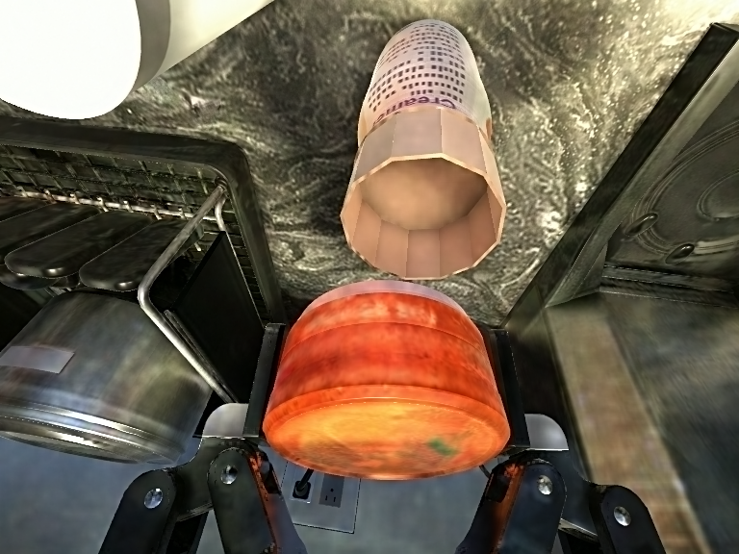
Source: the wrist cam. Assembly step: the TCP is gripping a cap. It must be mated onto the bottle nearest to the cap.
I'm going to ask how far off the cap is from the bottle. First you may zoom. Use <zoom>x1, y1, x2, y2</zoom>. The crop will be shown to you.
<zoom>160, 70, 610, 520</zoom>
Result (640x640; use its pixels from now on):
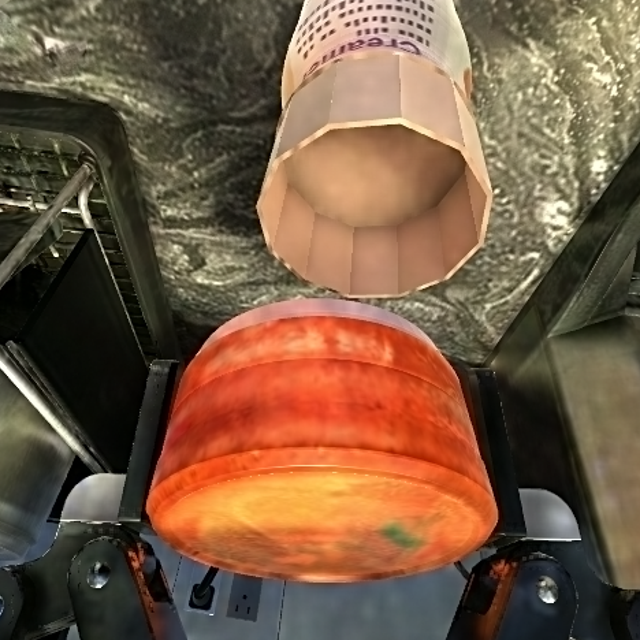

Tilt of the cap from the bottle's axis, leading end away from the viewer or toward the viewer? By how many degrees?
away, 4°

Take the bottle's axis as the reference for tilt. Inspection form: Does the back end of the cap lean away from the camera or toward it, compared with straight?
The back end leans 4° toward the camera.

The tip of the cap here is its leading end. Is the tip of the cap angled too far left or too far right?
Too far left

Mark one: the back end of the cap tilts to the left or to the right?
right

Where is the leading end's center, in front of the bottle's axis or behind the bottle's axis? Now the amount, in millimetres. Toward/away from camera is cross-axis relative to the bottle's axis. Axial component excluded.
behind, 23 mm

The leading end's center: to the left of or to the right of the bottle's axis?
left

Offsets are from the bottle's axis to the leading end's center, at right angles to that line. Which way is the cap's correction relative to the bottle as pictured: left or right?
Right

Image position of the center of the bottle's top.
(369, 224)

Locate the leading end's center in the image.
(317, 384)

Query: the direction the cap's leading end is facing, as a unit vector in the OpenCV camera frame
[0.03, -0.71, 0.71]

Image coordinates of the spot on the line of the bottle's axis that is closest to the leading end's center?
(365, 337)

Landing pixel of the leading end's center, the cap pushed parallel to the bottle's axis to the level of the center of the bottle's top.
(329, 277)

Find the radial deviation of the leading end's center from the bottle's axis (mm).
26 mm
